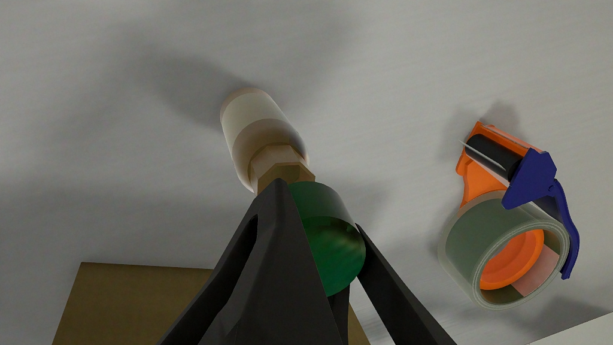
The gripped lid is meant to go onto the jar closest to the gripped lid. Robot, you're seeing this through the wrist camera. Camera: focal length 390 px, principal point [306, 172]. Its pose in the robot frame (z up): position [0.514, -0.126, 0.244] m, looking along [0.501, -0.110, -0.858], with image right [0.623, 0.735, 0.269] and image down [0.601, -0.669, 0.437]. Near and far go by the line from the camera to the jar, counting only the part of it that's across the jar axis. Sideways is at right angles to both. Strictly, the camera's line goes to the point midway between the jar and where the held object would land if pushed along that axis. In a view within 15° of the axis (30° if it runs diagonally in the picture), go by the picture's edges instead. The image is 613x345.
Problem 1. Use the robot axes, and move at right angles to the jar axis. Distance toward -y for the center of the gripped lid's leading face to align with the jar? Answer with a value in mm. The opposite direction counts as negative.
2

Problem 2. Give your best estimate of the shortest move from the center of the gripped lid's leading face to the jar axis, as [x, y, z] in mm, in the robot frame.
[4.0, -2.2, 0.0]

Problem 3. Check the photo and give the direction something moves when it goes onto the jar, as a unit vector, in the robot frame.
[0.00, 0.00, -1.00]

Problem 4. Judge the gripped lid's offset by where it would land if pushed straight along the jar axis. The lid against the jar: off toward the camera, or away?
toward the camera

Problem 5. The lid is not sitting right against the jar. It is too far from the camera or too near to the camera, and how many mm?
Too near to the camera, by 4 mm.

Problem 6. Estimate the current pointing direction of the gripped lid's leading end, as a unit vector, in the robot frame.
[0.05, 0.07, -1.00]

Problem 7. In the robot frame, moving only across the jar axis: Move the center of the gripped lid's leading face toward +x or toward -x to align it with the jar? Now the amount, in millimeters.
+x, 4 mm
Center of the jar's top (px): [286, 189]
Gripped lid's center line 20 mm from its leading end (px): [315, 257]
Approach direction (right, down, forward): [-0.27, -0.44, 0.86]
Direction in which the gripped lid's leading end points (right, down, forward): [-0.19, -0.45, 0.87]
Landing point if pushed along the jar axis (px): [284, 180]
